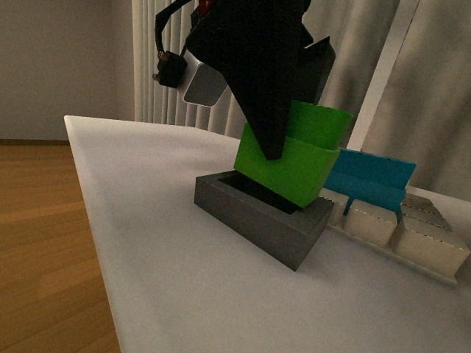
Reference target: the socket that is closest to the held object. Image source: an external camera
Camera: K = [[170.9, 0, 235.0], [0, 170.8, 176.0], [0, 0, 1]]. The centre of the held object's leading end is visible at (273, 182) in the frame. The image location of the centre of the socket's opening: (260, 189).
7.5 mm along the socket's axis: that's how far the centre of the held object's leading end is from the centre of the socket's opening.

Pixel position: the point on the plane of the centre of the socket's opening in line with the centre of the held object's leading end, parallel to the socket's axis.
(270, 191)
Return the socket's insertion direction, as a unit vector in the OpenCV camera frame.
[-0.15, 0.94, 0.31]
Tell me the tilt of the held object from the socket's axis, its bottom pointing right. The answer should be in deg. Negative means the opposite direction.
-6
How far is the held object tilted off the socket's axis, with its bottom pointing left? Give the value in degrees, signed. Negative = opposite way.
6
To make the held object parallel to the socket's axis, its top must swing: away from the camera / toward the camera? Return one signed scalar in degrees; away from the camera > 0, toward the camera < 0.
3
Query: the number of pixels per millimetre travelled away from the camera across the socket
0.5
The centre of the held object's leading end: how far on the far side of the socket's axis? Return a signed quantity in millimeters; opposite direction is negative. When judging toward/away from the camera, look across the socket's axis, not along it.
2.7
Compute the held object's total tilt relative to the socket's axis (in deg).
7°
